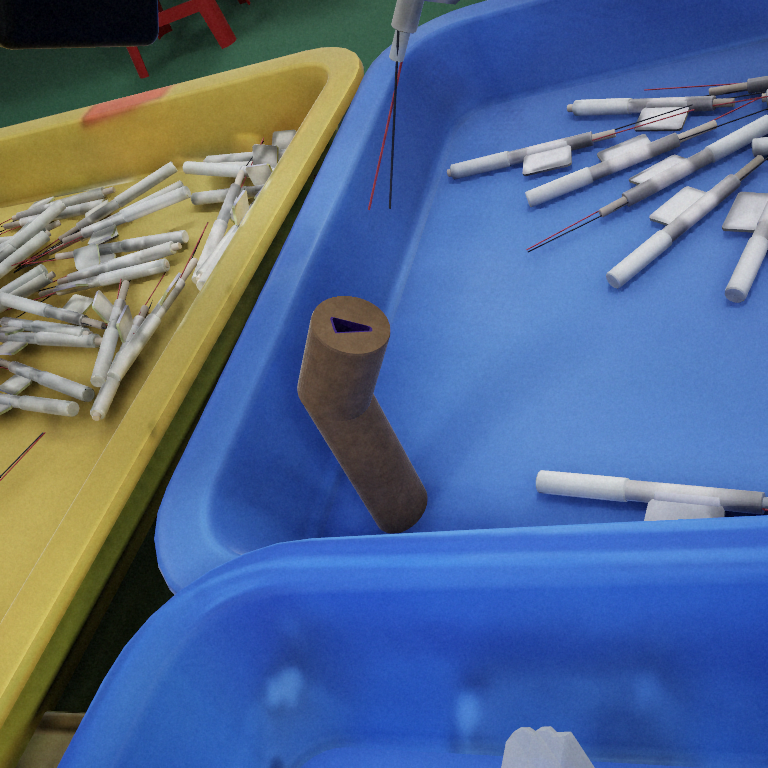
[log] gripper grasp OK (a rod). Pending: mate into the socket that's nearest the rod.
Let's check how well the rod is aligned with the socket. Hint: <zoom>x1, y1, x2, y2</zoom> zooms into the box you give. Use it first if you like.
<zoom>190, 10, 570, 390</zoom>
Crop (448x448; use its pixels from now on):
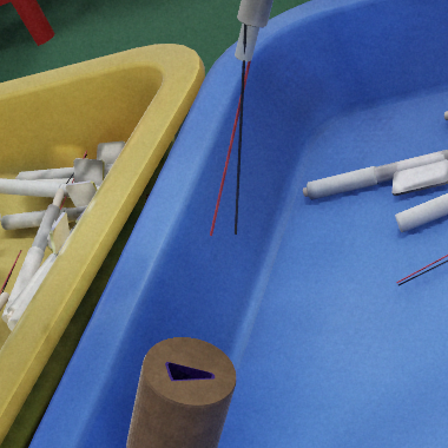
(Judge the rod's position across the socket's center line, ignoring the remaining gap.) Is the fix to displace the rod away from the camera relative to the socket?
No
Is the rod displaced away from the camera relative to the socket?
Yes
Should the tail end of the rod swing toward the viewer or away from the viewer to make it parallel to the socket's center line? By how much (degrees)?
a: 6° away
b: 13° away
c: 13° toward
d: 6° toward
c
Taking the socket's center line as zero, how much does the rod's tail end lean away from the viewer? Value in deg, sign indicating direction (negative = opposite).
13
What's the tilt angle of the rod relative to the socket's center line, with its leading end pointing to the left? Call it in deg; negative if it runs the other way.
1
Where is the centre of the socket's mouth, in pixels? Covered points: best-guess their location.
(190, 370)
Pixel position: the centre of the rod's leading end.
(222, 236)
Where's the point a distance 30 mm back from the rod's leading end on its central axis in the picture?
(273, 42)
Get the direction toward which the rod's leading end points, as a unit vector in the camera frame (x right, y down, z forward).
[-0.23, 0.79, 0.57]
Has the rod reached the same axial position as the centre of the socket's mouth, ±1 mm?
no
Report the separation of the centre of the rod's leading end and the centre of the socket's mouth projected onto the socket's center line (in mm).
26.7 mm
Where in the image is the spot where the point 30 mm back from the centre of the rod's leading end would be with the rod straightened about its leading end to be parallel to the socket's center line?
(265, 61)
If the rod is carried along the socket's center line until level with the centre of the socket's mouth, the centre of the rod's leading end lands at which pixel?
(192, 358)
